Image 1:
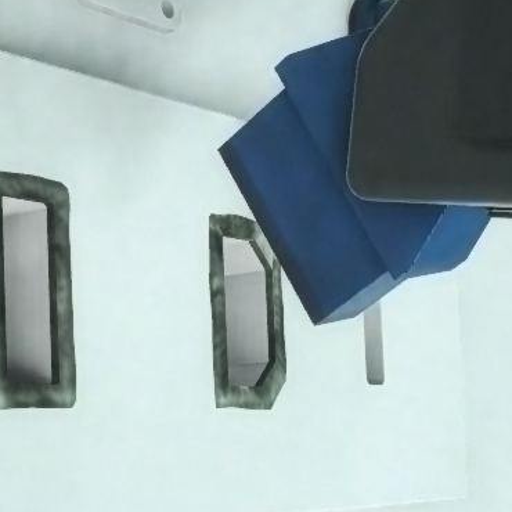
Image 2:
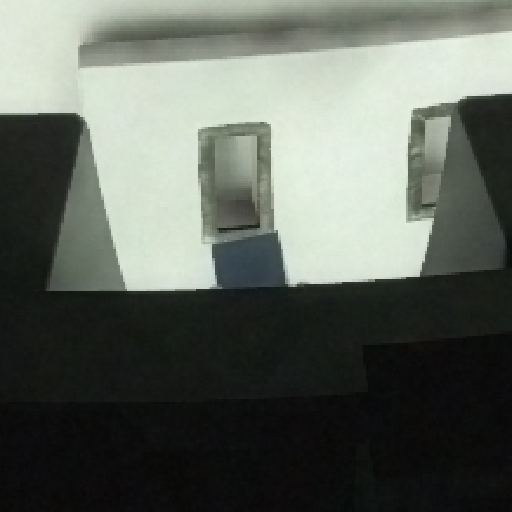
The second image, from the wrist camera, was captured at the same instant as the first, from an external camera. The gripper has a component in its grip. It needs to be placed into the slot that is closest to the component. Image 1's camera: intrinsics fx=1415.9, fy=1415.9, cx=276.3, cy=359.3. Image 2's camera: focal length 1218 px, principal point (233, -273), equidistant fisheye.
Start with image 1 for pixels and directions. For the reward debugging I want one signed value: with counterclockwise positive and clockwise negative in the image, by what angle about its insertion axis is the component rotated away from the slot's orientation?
10°

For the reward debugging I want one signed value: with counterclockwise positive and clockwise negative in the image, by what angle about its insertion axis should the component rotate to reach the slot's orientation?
-10°

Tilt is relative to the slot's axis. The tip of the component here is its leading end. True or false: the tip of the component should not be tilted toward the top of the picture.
False

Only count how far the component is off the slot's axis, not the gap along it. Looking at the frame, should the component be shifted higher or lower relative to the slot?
Lower

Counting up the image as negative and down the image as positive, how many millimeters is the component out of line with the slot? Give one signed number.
-1.6 mm

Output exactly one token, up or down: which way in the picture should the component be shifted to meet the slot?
down

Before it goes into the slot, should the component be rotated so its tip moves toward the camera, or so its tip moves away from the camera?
It should be rotated so its tip moves toward the camera.
